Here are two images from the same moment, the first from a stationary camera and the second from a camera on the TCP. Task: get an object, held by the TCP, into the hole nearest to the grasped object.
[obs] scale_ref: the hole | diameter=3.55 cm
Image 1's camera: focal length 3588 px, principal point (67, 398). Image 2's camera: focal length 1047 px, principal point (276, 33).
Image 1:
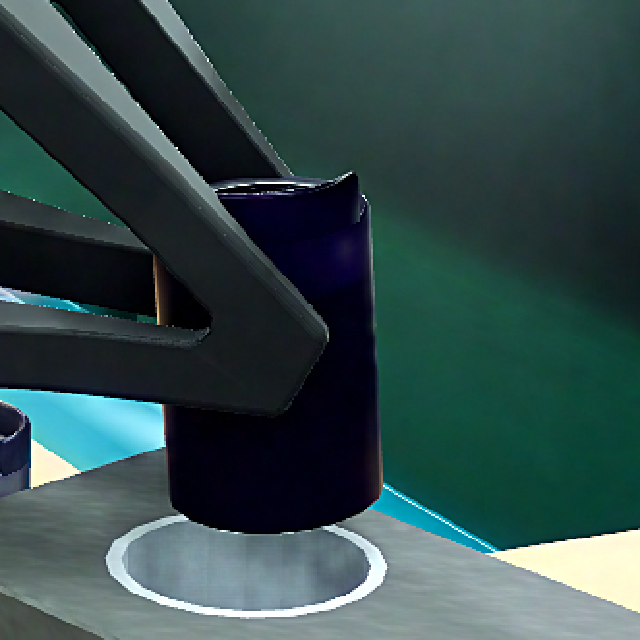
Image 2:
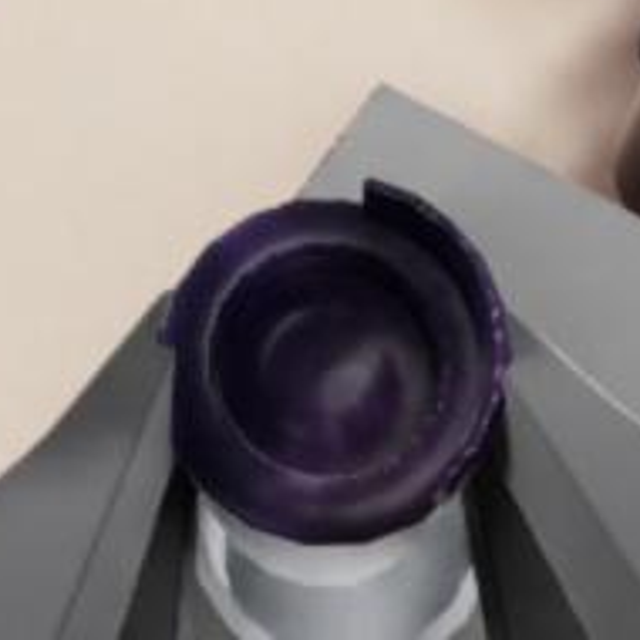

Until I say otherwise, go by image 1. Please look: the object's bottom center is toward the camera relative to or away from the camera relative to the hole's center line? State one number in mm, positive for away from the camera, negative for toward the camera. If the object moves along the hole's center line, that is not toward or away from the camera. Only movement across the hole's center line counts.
1
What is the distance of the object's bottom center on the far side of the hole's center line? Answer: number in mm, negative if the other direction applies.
1
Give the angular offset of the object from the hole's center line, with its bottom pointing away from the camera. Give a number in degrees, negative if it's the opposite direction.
1
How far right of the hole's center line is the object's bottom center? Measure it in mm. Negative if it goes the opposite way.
4
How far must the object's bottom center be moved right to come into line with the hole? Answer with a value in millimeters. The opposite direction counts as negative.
-4
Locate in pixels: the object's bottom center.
(276, 495)
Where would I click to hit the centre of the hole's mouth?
(246, 562)
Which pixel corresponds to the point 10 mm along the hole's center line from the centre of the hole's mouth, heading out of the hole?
(248, 497)
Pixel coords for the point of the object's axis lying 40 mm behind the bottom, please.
(260, 228)
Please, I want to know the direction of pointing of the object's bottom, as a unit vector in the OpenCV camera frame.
[0.07, 0.94, 0.35]
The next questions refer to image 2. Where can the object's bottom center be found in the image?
(322, 447)
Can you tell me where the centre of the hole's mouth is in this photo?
(340, 497)
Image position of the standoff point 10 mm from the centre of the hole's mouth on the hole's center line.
(339, 478)
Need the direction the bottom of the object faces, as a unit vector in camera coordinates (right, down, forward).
[0.03, 0.52, 0.85]
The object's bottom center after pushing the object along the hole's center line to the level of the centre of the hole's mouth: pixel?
(324, 467)
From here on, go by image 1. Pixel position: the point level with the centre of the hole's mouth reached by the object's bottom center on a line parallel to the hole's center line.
(273, 559)
